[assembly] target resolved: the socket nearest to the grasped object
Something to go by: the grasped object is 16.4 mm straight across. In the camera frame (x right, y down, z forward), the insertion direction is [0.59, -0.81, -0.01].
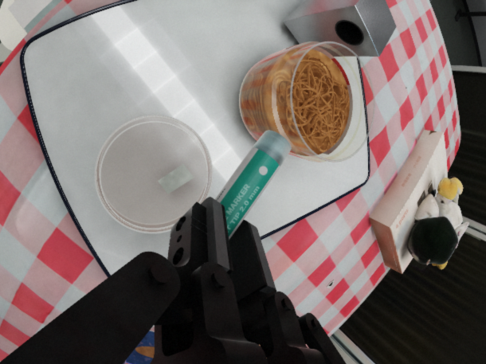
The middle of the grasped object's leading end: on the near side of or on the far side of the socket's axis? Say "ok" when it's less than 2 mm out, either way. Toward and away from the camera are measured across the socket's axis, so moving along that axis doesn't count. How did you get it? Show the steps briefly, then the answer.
Leading end at (279, 138), socket at (349, 33)
Gap along the axis ≈ 100.5 mm
Pushed straight in, it lands at (361, 26)
Its miss has a component of 12.7 px to the near side
Scale that way ≈ 0.99 px/mm
Offset = 12.7 / 0.99 = 12.8 mm
So: Near side
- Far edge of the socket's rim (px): (343, 40)
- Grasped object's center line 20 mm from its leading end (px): (255, 171)
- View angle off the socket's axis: 43 degrees
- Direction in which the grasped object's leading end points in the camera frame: [0.58, -0.81, 0.07]
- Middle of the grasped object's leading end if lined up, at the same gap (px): (269, 139)
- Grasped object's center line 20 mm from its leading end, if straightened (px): (255, 171)
